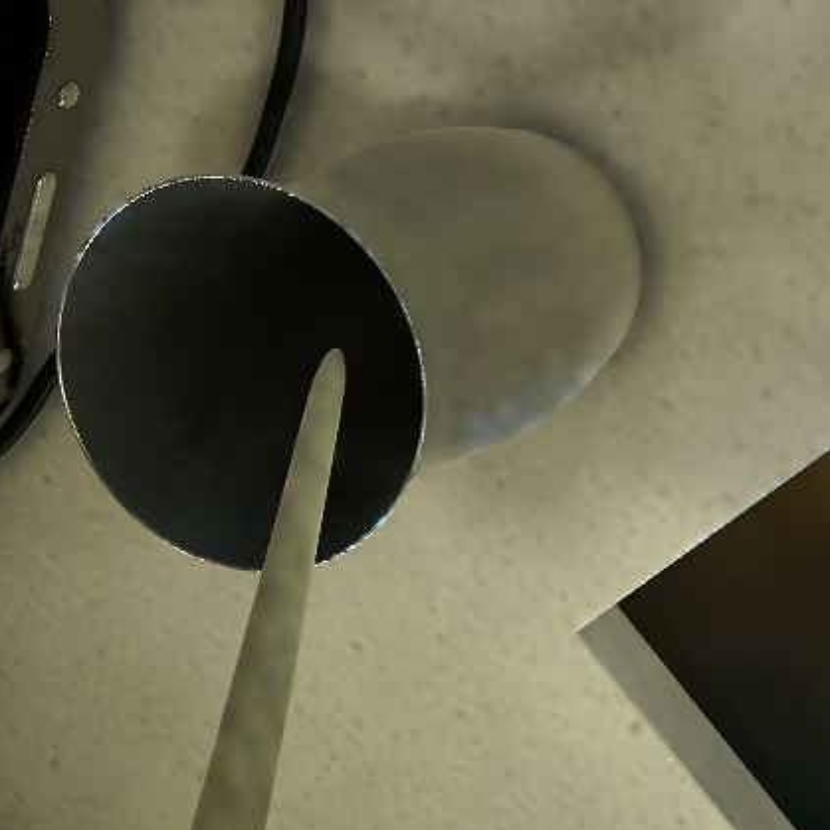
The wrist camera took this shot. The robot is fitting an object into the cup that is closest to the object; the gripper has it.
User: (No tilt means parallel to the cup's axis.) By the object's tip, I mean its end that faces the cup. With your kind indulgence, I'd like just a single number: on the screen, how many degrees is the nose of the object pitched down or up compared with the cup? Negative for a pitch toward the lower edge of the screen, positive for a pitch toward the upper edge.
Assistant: +15°
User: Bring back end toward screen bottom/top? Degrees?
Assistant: Toward screen top, 15°
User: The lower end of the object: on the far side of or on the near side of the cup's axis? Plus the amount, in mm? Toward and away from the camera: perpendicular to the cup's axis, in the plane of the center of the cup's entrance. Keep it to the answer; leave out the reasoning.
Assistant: Near side, 35.3 mm
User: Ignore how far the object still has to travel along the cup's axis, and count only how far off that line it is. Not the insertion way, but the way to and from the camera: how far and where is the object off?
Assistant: 35.3 mm too close to the camera
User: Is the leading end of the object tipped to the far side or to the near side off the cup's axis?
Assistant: Far side
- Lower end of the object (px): (335, 353)
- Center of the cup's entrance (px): (236, 379)
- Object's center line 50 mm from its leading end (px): (309, 464)
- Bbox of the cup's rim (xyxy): [60, 179, 421, 568]
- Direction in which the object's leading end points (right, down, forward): [-0.16, -0.37, 0.92]
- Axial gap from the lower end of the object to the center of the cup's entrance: 21.7 mm
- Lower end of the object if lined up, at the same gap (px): (173, 405)
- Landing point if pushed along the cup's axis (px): (389, 330)
